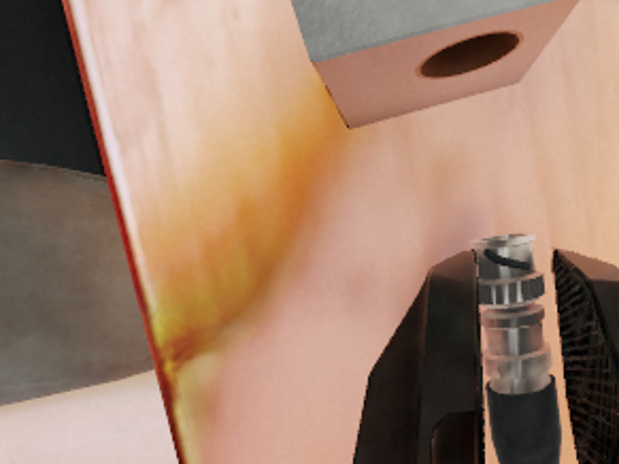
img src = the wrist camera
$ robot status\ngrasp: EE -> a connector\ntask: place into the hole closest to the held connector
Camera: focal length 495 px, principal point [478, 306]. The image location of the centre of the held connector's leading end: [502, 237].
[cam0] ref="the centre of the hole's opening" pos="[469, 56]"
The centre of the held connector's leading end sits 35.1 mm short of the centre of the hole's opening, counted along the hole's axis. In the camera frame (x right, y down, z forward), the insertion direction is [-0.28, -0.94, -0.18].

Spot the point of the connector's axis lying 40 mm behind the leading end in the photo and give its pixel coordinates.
[524, 420]
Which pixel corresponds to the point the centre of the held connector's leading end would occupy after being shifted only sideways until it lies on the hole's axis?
[517, 232]
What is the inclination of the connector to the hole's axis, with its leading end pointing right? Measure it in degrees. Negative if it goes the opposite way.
9
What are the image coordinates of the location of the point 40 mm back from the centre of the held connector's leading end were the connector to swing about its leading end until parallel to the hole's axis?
[553, 416]
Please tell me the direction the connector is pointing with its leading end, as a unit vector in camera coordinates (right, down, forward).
[-0.13, -0.97, -0.20]
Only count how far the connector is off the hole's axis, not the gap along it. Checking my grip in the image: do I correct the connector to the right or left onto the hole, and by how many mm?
Right, 3.3 mm
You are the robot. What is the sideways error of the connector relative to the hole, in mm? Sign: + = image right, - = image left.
-3.3 mm
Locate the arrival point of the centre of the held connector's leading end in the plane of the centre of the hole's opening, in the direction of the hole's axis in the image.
[451, 58]
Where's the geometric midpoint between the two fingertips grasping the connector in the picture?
[507, 259]
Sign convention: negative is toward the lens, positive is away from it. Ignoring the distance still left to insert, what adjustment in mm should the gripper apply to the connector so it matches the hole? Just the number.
2.7
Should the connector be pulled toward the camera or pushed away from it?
pushed
